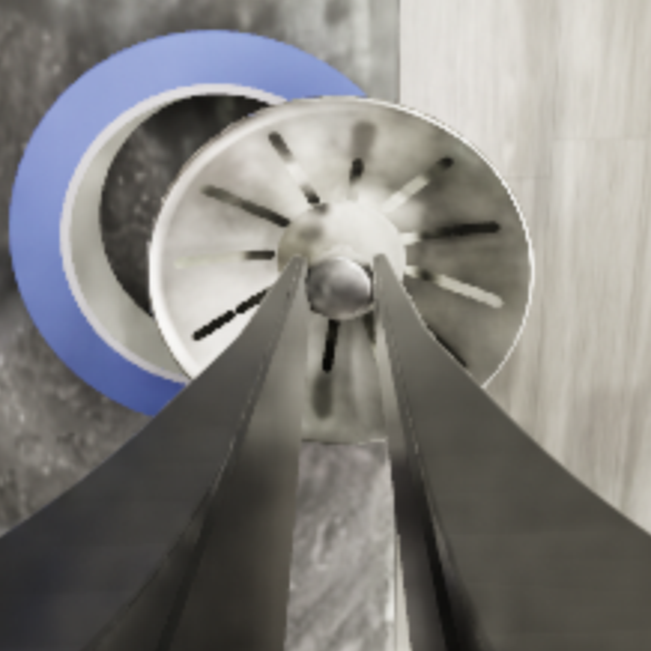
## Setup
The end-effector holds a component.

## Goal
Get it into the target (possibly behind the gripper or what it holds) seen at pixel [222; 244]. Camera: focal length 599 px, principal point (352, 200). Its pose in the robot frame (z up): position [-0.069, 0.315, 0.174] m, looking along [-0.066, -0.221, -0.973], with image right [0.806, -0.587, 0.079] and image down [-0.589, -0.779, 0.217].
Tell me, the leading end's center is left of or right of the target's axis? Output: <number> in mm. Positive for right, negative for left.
+29.4
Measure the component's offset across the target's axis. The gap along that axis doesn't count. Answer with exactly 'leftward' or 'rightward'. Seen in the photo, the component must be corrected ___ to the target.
leftward
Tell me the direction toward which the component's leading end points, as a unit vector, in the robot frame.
[0.14, 0.07, -0.99]
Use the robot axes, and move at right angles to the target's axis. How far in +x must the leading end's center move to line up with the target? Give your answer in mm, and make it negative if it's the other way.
-24.4
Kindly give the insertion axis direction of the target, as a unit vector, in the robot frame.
[0.00, 0.00, -1.00]
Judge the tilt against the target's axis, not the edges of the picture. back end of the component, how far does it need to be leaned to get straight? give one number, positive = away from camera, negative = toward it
-8°
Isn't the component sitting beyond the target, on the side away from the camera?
No
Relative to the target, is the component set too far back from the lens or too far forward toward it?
Too far forward toward the lens, 5.1 mm.
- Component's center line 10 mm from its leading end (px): (340, 275)
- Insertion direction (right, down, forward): [-0.08, -0.22, 0.97]
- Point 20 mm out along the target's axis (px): (210, 270)
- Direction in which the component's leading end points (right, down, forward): [0.00, -0.35, 0.94]
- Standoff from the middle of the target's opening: 13.9 mm
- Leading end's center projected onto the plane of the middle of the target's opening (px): (337, 240)
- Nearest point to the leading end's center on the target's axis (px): (214, 261)
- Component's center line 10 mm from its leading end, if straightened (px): (343, 270)
